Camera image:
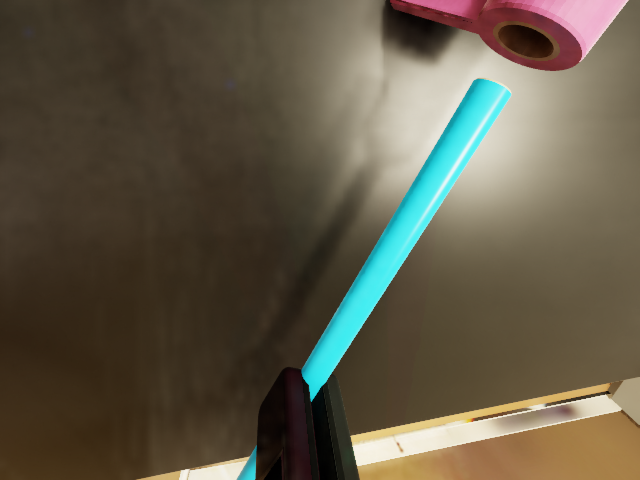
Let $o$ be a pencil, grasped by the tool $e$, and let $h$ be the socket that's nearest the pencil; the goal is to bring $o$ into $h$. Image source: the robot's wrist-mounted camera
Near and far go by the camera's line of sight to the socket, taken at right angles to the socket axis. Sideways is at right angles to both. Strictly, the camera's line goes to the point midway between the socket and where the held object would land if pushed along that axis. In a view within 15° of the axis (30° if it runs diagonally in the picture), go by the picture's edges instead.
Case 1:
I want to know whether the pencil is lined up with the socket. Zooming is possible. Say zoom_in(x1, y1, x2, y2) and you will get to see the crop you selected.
zoom_in(320, 0, 620, 300)
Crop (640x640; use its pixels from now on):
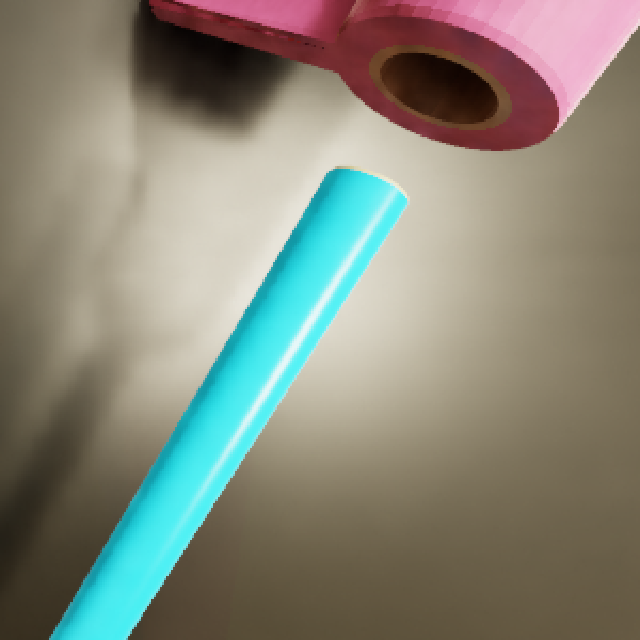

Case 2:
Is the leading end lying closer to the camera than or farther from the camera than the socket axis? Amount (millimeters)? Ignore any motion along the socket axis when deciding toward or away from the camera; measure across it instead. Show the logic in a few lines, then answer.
Leading end at (369, 184), socket at (436, 90)
Gap along the axis ≈ 8.6 mm
Pushed straight in, it lands at (441, 79)
Its miss has a component of 12.1 px closer to the camera
Scale that way ≈ 6.34 px/mm
Offset = 12.1 / 6.34 = 1.9 mm
So: 1.9 mm closer

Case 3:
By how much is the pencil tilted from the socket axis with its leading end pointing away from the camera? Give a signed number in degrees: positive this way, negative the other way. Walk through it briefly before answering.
If it were straight, the pencil would be seen about 74° from end-on
It's seen about 72° from end-on
Its rear end leans 74 - 72 = 2° closer to the camera, so its leading end points farther from the camera
So: 2

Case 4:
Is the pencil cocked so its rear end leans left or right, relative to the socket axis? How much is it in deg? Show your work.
Leading end at (369, 184)
30 mm back along its center line: (184, 482)
If it were straight, that would be at (172, 473)
The difference has a component of 15.0 px right
At about 9.89 px/mm, that's 15.0 / 9.89 = 1.5 mm
Its rear end leans asin(1.5 / 30) = 3° that way, so its leading end points left
So: 3° right

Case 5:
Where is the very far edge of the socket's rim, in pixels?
(420, 113)

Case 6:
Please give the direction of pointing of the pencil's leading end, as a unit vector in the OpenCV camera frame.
[0.43, -0.84, -0.32]

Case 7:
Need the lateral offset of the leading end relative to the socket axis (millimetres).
1.9
